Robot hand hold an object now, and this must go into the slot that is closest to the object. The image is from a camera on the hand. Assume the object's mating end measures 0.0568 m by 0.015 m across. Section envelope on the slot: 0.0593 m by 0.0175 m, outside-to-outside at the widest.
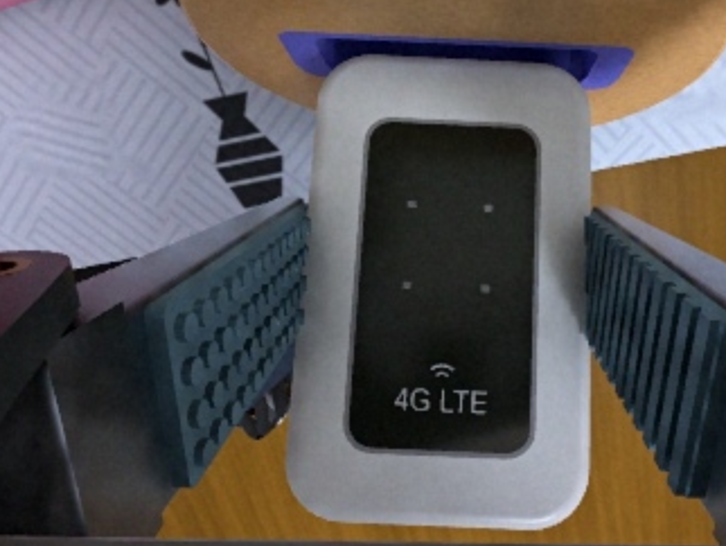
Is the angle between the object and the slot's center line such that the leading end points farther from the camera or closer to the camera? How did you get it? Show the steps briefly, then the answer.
If it were straight, the object would be seen about 67° from end-on
It's seen about 59° from end-on
Its tail end leans 67 - 59 = 8° closer to the camera, so its leading end points farther from the camera
So: farther
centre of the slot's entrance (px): [456, 63]
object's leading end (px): [456, 72]
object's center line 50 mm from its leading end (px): [445, 299]
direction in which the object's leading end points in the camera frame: [0.04, -0.99, 0.16]
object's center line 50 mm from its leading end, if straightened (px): [444, 300]
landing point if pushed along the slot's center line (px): [457, 62]
